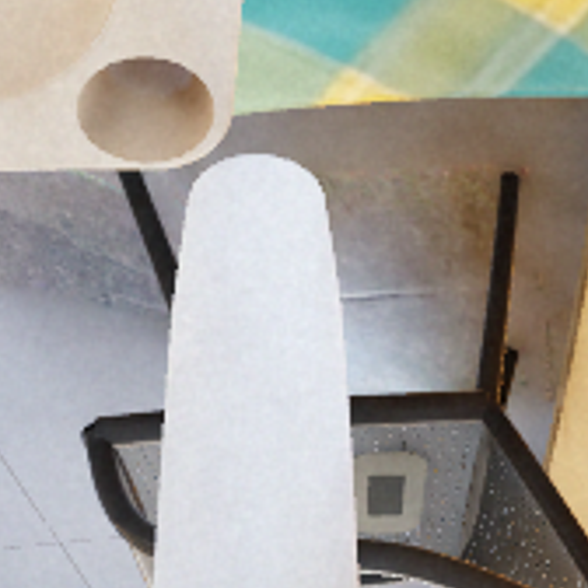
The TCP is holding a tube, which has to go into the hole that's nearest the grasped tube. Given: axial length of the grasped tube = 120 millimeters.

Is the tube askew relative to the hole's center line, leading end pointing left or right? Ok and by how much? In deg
0°
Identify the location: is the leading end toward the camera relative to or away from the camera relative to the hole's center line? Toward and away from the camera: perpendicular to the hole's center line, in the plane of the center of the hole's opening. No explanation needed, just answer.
Away
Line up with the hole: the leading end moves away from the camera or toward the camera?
Toward
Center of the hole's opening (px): (145, 111)
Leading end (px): (256, 203)
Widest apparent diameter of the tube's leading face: 137 px
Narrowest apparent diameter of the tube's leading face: 99 px
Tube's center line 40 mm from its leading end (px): (256, 497)
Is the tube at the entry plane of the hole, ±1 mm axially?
No
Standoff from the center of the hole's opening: 1.36 cm
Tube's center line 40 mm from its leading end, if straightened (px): (258, 497)
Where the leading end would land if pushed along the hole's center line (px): (255, 135)
